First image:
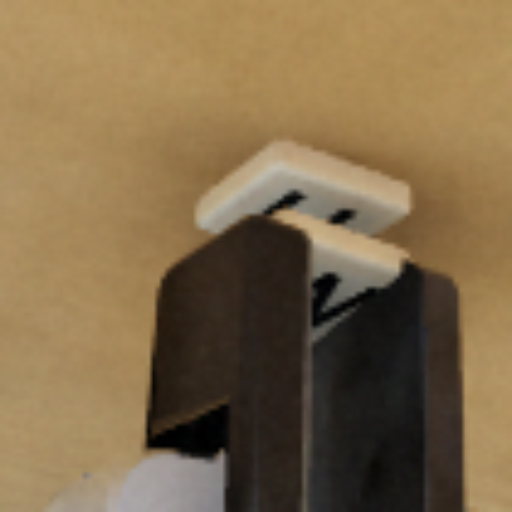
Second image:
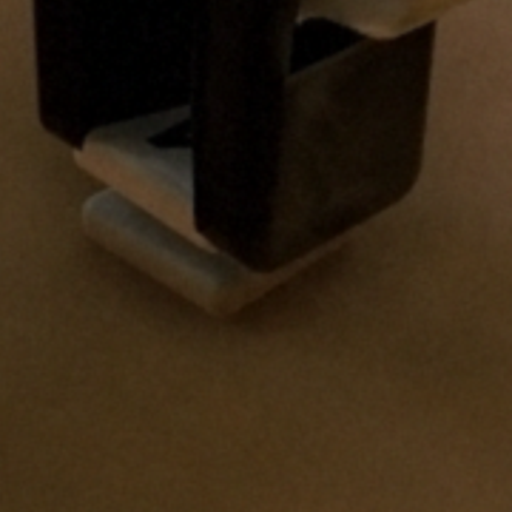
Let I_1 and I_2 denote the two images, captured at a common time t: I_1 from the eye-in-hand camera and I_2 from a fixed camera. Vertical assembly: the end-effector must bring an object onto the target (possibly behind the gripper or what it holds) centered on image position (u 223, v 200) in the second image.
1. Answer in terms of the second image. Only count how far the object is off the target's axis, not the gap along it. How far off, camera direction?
3.5 mm too close to the camera.
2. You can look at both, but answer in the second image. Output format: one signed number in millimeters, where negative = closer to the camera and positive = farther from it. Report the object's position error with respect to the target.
-3.5
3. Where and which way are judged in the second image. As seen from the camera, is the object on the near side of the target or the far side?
near
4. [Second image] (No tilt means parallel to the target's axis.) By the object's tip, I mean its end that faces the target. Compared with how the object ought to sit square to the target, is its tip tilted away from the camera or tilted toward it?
Toward it
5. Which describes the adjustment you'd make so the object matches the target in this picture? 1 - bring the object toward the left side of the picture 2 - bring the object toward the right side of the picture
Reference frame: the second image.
2
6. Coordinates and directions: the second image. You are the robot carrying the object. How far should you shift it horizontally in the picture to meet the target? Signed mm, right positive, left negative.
+0.7 mm
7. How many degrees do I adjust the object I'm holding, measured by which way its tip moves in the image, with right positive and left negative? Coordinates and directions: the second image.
9°
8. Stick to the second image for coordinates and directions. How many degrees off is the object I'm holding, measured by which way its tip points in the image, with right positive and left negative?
-9°
